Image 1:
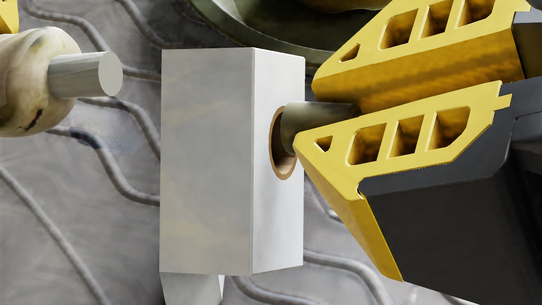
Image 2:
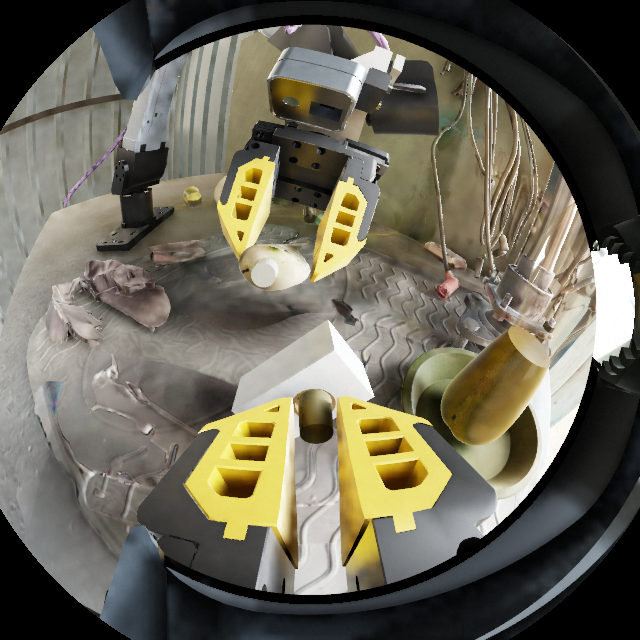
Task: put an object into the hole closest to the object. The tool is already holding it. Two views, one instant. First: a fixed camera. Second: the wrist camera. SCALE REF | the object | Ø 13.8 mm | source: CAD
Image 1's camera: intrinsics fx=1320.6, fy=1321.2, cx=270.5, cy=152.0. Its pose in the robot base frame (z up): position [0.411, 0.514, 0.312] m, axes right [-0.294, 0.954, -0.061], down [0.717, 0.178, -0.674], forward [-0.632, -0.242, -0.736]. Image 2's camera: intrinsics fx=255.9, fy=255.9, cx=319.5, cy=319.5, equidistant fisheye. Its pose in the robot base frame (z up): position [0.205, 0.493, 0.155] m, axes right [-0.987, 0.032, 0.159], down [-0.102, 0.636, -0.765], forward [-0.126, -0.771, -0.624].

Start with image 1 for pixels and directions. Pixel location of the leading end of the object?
(291, 127)
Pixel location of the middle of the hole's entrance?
(284, 142)
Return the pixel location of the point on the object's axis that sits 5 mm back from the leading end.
(308, 127)
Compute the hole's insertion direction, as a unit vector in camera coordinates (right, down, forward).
[-0.91, -0.01, 0.41]
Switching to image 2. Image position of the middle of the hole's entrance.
(313, 405)
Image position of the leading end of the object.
(314, 401)
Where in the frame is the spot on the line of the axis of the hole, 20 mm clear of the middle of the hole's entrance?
(316, 440)
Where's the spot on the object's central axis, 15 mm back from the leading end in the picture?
(316, 428)
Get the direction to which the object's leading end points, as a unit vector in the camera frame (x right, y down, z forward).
[-0.05, -0.43, 0.90]
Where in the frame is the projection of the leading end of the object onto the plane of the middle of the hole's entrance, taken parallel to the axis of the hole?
(314, 394)
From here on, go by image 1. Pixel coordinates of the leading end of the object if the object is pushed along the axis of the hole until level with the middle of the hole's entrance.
(276, 127)
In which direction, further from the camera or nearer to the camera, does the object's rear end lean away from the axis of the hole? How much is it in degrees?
nearer, 1°
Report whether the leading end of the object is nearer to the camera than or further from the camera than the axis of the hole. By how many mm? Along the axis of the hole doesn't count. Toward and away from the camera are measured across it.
nearer, 5 mm
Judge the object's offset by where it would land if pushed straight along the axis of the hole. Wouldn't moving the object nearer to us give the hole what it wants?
No
